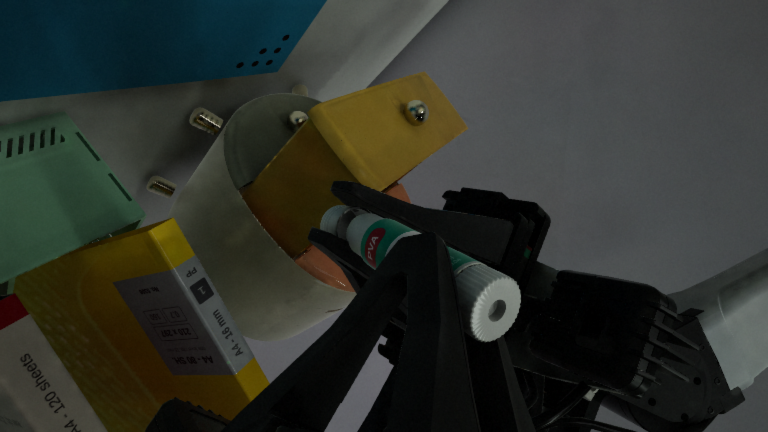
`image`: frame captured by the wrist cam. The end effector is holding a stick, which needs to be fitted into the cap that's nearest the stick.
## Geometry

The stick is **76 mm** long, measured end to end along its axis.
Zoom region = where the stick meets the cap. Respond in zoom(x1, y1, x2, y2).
zoom(310, 180, 410, 280)
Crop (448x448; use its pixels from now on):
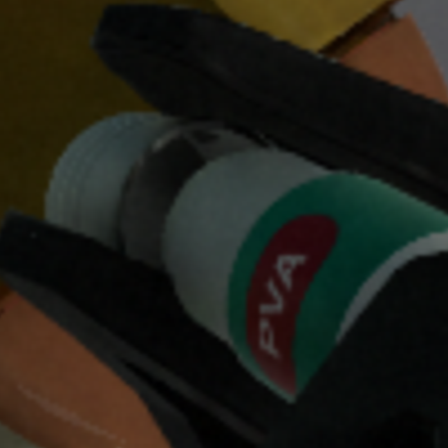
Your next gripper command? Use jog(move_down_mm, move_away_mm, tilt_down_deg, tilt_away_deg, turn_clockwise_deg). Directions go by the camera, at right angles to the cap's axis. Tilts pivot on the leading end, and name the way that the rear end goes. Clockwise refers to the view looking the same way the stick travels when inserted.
jog(-0.4, 1.7, -11, -7, 0)
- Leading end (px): (236, 231)
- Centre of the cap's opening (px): (210, 222)
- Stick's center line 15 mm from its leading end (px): (321, 281)
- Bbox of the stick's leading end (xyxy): [158, 147, 311, 314]
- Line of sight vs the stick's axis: 33.4°
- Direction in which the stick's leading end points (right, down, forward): [-0.51, -0.25, 0.82]
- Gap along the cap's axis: 1.00 cm
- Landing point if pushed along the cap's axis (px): (193, 223)
